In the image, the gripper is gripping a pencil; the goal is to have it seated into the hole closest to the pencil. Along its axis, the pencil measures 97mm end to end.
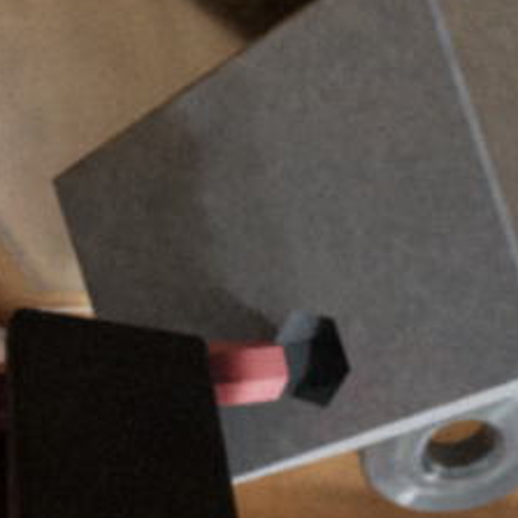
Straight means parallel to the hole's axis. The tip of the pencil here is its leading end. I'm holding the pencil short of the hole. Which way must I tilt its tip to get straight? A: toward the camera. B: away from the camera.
B

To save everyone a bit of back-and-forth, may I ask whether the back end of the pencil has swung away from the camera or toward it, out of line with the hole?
Away

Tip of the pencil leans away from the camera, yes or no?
No

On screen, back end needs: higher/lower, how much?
Lower, 6°

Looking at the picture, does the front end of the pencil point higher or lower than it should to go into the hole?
lower

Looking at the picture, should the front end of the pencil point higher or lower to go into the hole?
higher

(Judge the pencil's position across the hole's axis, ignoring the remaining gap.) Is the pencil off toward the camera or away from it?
away
